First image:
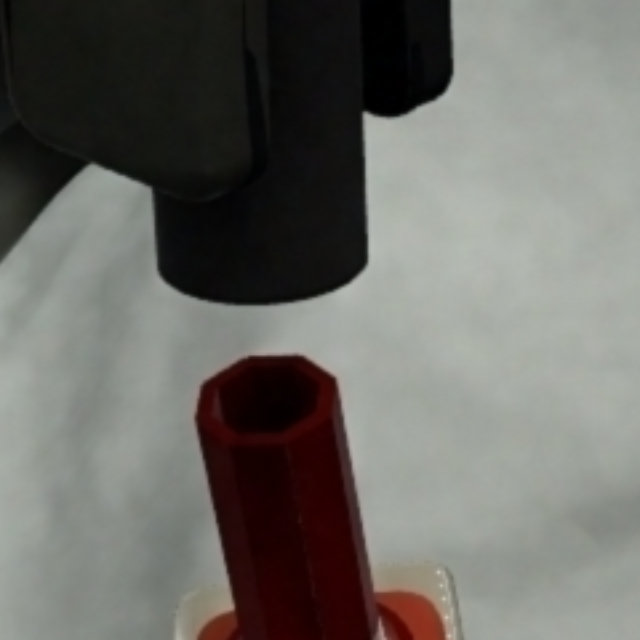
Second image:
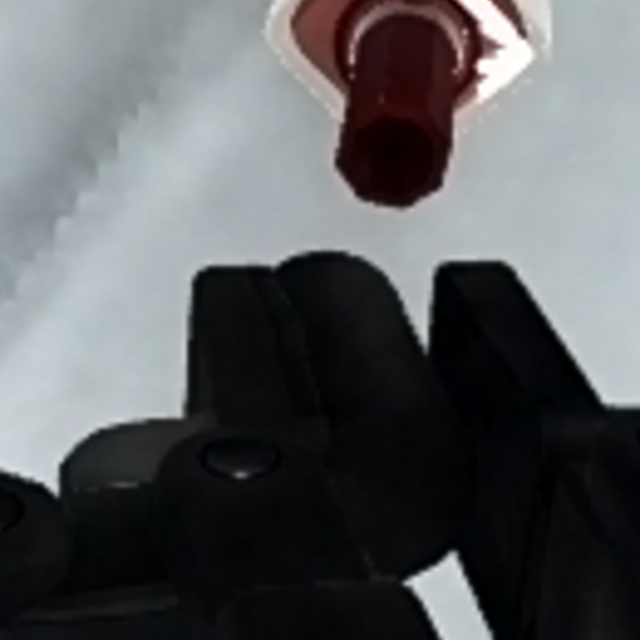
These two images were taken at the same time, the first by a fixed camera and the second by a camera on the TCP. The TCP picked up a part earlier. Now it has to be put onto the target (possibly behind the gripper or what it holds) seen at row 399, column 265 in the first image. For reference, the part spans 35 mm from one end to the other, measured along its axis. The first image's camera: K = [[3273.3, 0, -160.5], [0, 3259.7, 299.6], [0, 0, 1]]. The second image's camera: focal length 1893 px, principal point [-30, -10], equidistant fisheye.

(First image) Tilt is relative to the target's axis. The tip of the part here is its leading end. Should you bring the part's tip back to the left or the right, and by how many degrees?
The right, 7°
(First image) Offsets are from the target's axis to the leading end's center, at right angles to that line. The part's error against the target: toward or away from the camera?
Toward
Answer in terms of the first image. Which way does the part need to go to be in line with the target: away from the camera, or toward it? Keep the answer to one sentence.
It needs to go away from the camera.
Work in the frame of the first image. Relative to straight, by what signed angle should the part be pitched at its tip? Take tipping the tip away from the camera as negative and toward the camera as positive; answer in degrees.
-14°
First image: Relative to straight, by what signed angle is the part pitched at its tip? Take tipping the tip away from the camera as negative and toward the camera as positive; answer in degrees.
+14°
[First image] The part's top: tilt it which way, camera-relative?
Toward the camera.
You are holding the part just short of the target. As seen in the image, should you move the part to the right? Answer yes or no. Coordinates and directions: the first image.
No
